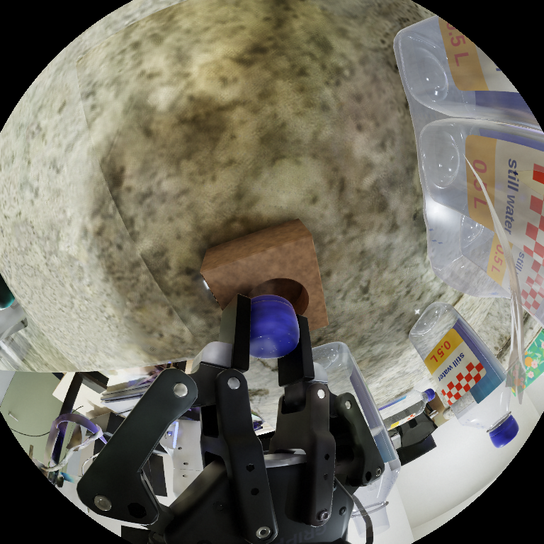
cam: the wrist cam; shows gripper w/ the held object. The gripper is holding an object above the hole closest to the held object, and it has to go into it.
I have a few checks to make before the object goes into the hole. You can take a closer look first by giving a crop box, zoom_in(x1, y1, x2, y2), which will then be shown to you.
zoom_in(170, 240, 340, 410)
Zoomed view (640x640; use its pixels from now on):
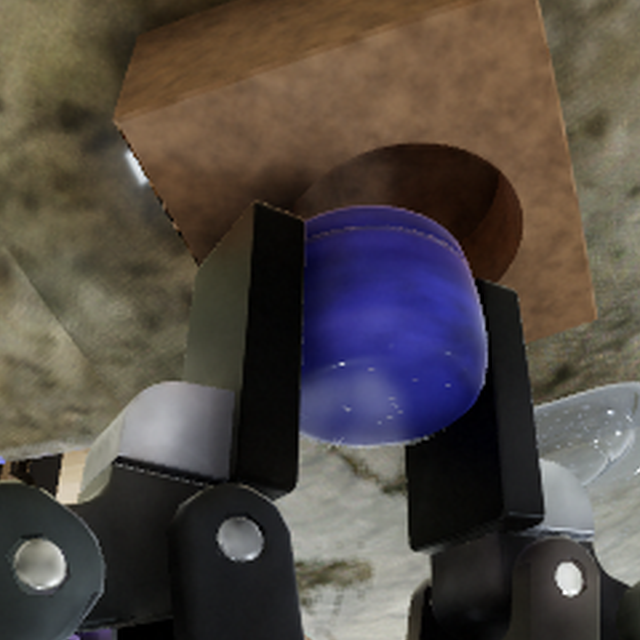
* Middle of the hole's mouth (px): (405,243)
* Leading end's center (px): (363,268)
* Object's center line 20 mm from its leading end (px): (373,387)
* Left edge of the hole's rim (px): (285,267)
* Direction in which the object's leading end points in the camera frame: [-0.08, -0.65, 0.76]
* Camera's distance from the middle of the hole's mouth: 11.9 cm
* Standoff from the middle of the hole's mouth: 4.3 mm
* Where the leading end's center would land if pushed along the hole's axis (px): (360,249)
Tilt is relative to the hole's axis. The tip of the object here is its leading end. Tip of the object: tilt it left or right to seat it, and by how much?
Left by 4°
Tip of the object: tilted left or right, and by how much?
Right by 4°
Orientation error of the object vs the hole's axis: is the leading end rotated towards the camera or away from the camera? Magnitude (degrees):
Towards, 8°
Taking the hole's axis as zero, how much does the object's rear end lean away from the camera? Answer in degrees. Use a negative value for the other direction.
8
